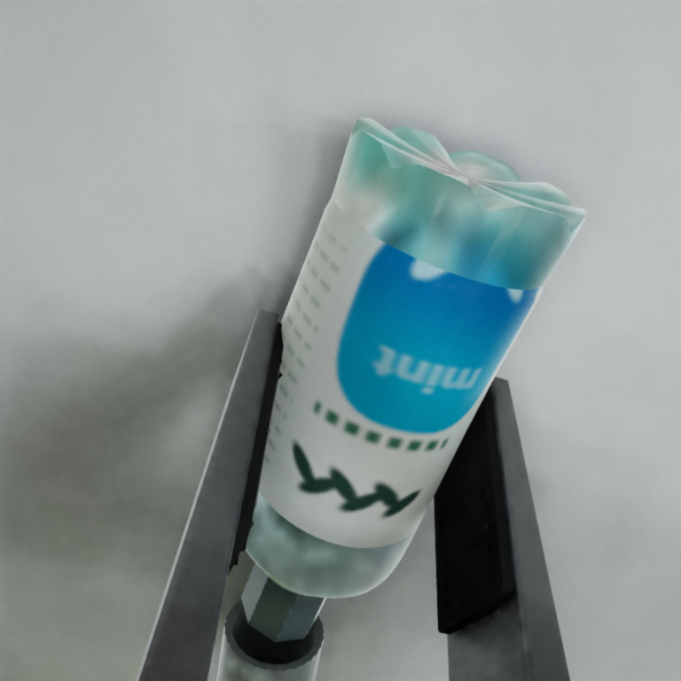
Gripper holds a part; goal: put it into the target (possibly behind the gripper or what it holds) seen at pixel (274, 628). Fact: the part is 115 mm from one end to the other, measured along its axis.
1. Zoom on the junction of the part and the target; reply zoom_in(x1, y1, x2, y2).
zoom_in(40, 261, 460, 681)
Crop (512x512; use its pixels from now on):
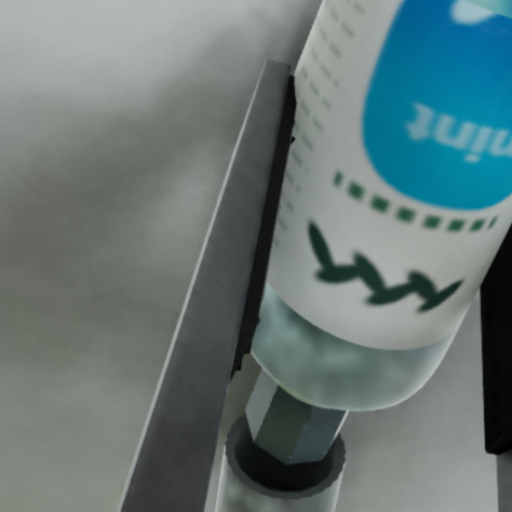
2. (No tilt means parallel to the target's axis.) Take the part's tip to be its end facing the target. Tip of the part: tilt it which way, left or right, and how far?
9° to the right
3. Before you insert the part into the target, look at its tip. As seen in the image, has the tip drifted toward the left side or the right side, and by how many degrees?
The left side, 9 degrees
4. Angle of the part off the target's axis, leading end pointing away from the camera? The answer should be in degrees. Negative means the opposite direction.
5
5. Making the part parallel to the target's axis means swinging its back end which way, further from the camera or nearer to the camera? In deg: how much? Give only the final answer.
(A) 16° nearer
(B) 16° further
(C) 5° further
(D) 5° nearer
C
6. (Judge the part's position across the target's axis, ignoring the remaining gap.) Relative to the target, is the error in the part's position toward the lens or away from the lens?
Away from the lens
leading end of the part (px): (291, 422)
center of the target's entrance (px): (286, 447)
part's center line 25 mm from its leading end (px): (329, 336)
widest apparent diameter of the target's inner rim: 103 px
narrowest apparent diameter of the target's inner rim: 83 px
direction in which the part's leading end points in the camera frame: [-0.33, 0.84, 0.44]
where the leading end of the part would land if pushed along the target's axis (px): (288, 440)
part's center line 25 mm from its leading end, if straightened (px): (309, 322)
